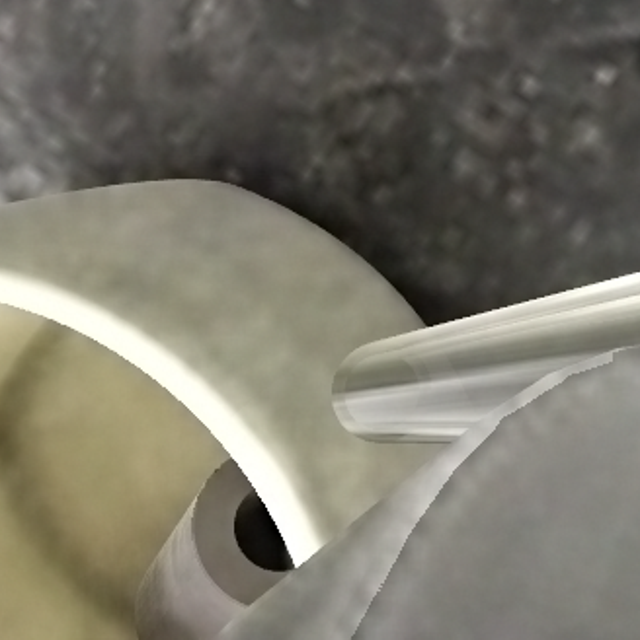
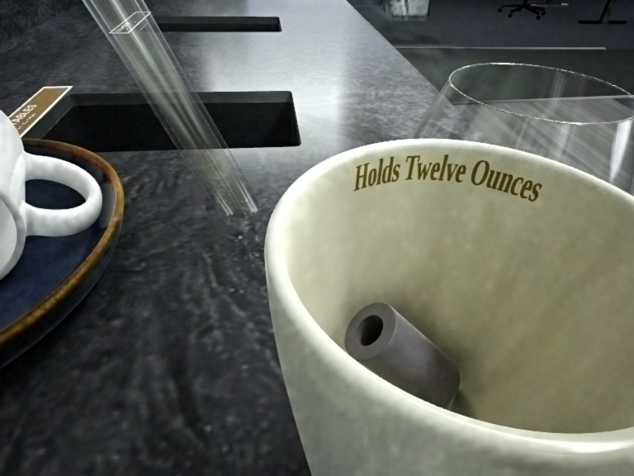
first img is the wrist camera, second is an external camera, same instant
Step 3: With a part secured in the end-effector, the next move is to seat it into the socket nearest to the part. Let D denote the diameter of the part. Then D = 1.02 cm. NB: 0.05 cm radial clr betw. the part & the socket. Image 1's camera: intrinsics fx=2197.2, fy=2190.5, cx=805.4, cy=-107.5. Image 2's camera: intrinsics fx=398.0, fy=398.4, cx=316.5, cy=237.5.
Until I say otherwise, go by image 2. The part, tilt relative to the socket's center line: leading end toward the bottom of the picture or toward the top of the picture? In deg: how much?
down, 18°

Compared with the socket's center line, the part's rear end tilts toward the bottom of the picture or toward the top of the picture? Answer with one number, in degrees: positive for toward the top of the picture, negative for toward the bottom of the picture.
18

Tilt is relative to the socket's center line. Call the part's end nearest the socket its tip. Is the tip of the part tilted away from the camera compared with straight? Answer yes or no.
yes

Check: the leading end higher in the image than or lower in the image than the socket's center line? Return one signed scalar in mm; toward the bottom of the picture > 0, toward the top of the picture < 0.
-3.5

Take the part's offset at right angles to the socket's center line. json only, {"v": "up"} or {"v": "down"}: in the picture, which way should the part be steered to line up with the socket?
{"v": "down"}

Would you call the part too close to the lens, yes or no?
Yes

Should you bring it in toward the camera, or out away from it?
Out away from it
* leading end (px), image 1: (381, 391)
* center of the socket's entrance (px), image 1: (279, 525)
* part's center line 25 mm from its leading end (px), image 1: (424, 386)
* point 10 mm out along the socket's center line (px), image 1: (298, 502)
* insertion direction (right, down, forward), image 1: [-0.41, 0.51, 0.76]
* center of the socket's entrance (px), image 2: (369, 330)
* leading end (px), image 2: (243, 213)
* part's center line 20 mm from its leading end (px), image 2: (200, 143)
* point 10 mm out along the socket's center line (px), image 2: (350, 315)
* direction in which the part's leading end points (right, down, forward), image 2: [0.41, 0.78, 0.47]
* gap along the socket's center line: 59.6 mm
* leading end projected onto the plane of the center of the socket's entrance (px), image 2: (379, 324)
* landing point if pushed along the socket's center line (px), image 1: (256, 551)

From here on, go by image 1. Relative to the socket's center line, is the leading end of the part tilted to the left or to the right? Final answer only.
right

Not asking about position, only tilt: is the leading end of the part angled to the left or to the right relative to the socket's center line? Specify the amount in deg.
right, 3°
